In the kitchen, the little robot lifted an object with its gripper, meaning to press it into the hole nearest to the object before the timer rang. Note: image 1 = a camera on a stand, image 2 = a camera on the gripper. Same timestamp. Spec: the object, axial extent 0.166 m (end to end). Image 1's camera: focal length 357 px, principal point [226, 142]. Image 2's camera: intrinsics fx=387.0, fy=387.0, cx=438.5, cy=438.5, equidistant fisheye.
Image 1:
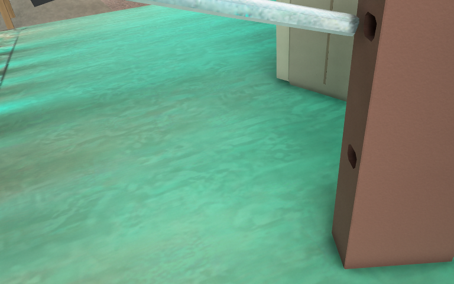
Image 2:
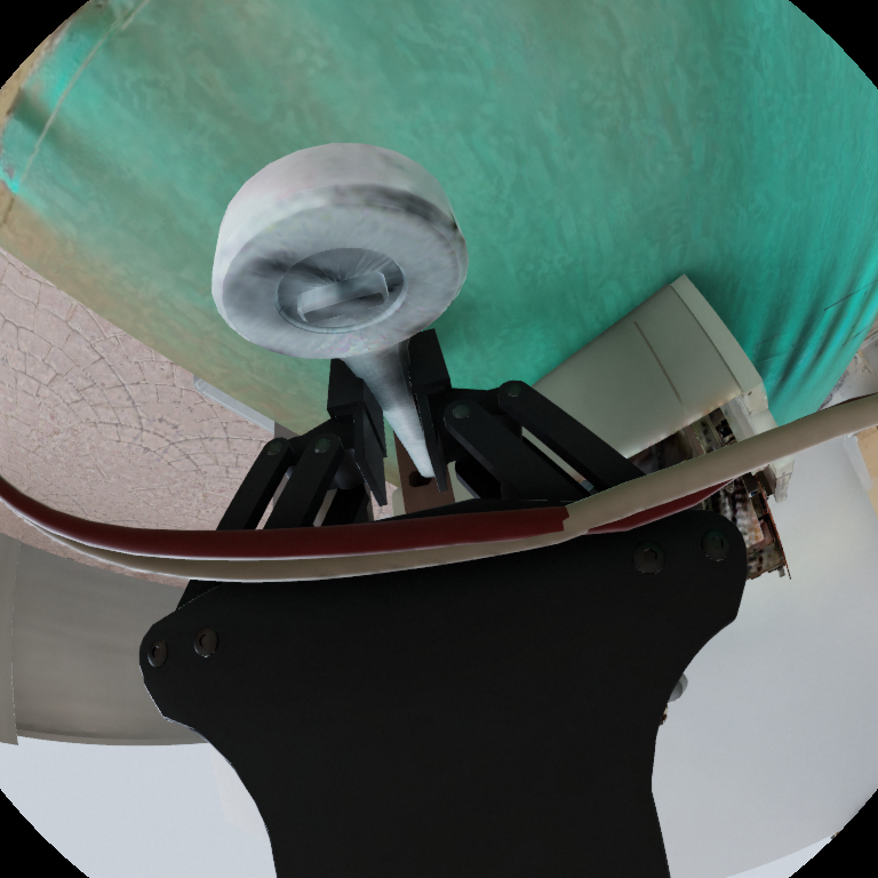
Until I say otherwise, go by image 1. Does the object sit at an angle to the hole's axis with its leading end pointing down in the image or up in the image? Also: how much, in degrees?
14 degrees down
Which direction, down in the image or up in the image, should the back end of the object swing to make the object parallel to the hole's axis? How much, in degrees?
14 degrees down
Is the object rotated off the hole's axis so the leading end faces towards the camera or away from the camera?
away
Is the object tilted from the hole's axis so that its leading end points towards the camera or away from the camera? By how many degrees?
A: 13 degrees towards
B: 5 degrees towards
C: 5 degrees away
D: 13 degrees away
C
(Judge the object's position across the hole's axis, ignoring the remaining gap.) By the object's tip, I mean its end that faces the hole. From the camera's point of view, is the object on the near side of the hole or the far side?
The far side.
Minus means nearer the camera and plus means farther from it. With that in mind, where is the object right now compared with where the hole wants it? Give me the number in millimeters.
+6.5 mm
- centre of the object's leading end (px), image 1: [353, 25]
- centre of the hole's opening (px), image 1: [369, 26]
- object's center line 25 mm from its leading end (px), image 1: [290, 14]
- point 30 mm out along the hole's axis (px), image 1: [287, 34]
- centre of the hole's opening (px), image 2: [419, 478]
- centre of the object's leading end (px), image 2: [431, 470]
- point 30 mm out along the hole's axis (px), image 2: [409, 450]
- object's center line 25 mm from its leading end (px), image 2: [426, 459]
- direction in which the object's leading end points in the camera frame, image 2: [0.07, 0.27, 0.96]
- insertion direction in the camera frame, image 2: [0.11, 0.50, 0.86]
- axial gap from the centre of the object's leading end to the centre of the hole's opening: 3.6 mm
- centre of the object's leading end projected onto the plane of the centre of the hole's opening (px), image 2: [431, 473]
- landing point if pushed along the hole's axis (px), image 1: [363, 24]
